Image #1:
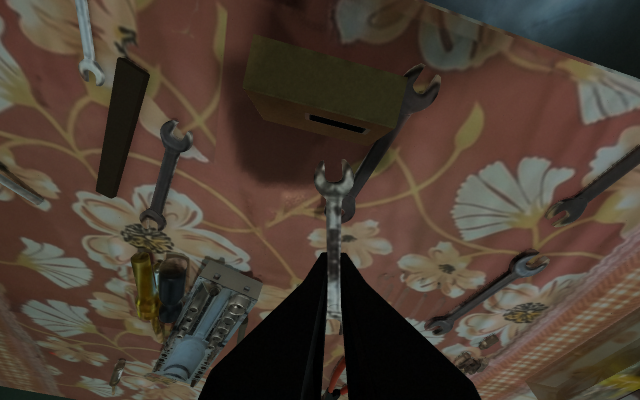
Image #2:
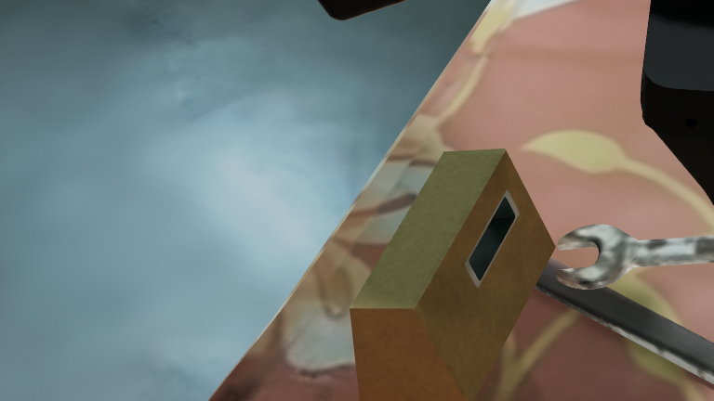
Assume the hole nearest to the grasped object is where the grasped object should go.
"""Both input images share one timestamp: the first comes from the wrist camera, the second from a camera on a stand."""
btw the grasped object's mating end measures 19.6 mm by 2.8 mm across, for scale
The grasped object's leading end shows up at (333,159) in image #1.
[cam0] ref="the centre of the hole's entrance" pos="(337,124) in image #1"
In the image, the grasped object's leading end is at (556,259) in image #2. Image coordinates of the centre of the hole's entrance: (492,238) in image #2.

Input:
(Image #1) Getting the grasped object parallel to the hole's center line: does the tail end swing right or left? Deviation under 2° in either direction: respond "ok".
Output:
Left
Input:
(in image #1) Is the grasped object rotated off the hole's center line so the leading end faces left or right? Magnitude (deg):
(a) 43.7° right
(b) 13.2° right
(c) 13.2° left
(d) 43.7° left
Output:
c
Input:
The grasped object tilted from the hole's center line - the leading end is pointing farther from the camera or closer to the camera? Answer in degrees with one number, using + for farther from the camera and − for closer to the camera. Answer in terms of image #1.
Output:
-11.4
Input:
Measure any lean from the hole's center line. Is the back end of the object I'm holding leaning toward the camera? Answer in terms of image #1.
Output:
No.
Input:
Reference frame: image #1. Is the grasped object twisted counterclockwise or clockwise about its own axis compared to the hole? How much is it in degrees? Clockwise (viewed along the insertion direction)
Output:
6.6° counterclockwise
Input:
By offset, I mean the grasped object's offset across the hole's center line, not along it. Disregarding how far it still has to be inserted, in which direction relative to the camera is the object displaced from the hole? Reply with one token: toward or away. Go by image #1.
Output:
away
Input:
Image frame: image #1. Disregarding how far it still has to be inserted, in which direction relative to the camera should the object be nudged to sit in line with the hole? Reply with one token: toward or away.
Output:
toward
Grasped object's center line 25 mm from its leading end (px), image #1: (333,209)
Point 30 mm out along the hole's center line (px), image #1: (320,192)
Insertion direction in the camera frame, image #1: [0.23, -0.97, -0.05]
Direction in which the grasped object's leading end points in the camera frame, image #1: [-0.01, -0.97, -0.23]
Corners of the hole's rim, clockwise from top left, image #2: (505,195), (516,216), (479,282), (468,261)
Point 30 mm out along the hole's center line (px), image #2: (595,235)
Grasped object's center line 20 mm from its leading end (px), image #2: (634,254)
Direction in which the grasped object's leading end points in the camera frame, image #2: [-0.94, 0.07, 0.33]
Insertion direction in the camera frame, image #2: [-0.80, 0.03, 0.60]
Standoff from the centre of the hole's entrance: 13.0 mm
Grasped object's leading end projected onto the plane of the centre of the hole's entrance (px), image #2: (512,259)
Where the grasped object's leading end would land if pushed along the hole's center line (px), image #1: (339,132)
